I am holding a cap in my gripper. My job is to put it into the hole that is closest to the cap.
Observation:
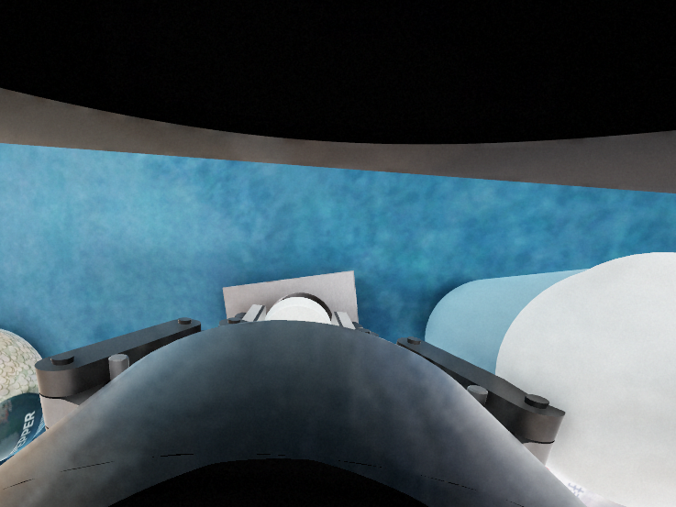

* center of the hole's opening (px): (299, 327)
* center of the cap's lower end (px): (297, 331)
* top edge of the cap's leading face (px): (297, 296)
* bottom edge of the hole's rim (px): (299, 361)

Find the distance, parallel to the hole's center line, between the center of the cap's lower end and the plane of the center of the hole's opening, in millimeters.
Unclear from nearly end-on: probably 0 to 15 mm. A look from the side would settle it.
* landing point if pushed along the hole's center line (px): (299, 328)
